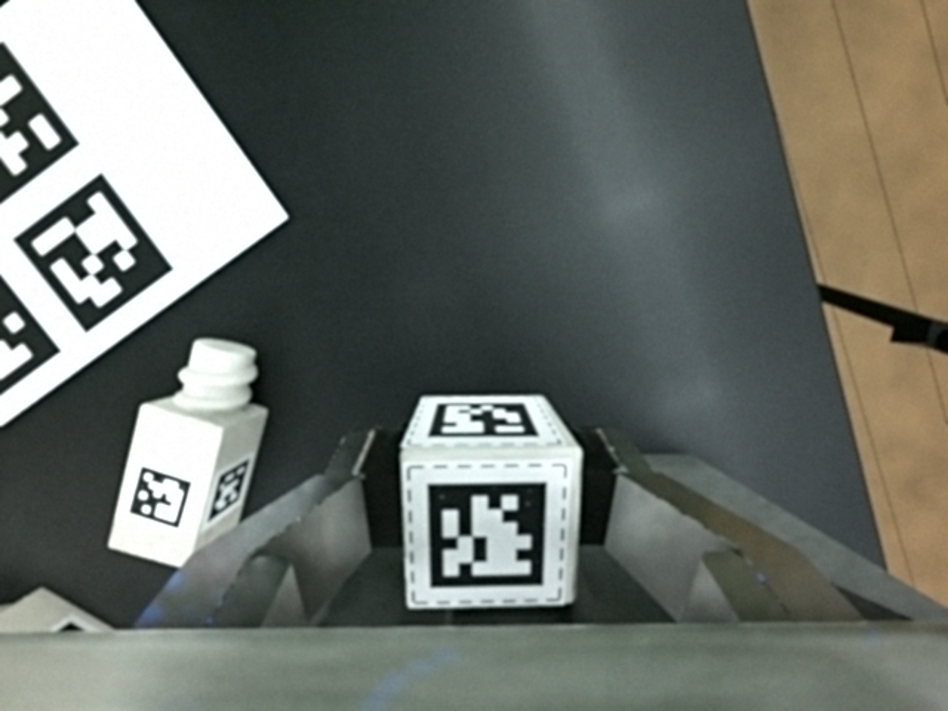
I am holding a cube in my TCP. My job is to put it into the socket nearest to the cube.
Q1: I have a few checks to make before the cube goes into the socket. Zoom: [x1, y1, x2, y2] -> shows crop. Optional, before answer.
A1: [160, 201, 670, 711]
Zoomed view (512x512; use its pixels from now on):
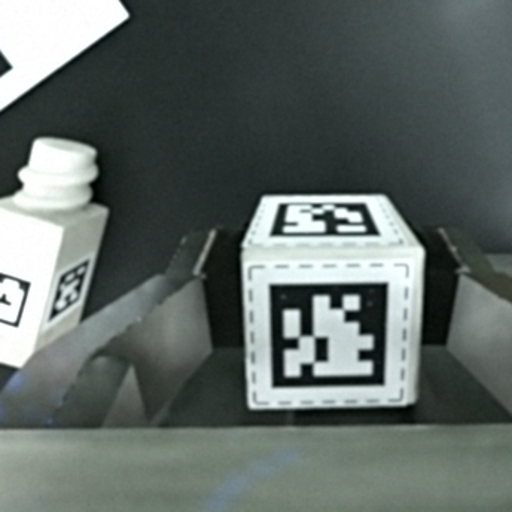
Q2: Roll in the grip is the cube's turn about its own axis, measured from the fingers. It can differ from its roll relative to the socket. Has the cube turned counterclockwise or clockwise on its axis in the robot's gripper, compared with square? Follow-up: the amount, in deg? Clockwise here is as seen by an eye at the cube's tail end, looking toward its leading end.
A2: Counterclockwise, 1 deg
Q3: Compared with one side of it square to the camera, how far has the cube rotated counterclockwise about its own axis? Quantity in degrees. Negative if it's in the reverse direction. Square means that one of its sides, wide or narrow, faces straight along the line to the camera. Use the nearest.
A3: 3
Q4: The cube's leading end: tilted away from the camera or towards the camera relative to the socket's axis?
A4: Away
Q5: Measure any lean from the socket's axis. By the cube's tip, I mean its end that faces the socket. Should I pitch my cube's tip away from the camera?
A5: No.
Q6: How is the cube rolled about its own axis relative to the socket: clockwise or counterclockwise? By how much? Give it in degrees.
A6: Counterclockwise, 1 deg
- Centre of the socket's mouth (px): (361, 397)
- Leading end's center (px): (327, 349)
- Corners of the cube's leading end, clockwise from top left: (265, 309), (382, 307), (418, 409), (246, 413)
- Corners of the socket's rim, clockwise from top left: (292, 352), (414, 351), (464, 465), (282, 467)
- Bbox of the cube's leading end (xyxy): [246, 307, 418, 413]
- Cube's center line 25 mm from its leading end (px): (328, 239)
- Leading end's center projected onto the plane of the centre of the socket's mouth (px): (327, 397)
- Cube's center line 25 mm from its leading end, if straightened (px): (327, 235)
